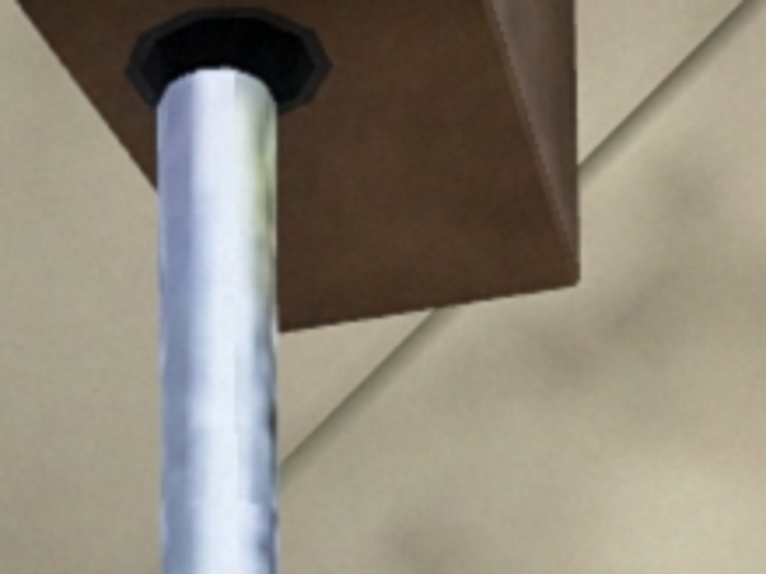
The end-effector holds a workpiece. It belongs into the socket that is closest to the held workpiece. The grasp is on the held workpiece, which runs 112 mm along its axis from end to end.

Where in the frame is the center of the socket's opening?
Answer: [227, 69]

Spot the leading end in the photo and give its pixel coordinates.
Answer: [216, 95]

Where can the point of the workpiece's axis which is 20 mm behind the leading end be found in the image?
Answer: [219, 469]

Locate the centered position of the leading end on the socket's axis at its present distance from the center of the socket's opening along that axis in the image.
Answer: [228, 111]

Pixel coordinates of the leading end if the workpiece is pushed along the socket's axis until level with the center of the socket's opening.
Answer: [216, 52]

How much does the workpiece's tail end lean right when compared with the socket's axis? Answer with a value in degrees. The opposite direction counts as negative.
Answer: 0

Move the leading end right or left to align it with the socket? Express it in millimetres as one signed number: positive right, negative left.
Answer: 0.6

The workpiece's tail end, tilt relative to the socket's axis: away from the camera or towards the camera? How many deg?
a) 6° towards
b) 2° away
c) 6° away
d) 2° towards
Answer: b

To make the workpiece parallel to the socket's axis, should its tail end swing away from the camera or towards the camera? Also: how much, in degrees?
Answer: Towards, 2°

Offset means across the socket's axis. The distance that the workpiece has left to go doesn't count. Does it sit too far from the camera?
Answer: No.

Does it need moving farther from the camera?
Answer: Yes.
